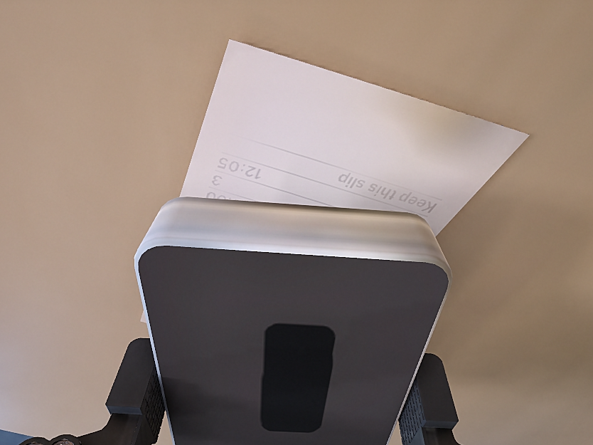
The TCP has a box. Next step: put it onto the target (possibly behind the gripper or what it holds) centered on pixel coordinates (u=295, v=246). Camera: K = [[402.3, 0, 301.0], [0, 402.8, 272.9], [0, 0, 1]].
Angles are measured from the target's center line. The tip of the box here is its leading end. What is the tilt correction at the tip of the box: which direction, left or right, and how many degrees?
Right, 1.7°

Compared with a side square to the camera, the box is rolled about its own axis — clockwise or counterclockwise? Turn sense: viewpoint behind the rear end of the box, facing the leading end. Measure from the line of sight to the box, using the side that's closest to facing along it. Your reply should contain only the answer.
clockwise

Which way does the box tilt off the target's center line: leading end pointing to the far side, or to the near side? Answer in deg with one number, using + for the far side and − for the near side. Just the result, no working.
2.4

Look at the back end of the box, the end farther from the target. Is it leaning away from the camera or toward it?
Toward it

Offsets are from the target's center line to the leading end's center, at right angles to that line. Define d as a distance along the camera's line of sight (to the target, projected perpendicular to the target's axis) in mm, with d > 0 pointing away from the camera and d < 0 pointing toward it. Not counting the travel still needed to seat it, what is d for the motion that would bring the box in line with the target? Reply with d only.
-6.0

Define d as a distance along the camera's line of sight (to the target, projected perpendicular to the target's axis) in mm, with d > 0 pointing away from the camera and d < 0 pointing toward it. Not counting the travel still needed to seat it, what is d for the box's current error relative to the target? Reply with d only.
6.0

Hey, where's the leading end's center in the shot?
(286, 346)

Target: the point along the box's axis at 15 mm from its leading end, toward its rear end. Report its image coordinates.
(285, 392)

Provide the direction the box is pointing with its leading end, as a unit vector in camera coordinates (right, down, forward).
[0.00, -0.61, 0.79]

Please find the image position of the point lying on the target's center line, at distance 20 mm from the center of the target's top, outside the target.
(293, 285)

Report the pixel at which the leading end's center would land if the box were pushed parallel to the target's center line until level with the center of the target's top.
(293, 260)
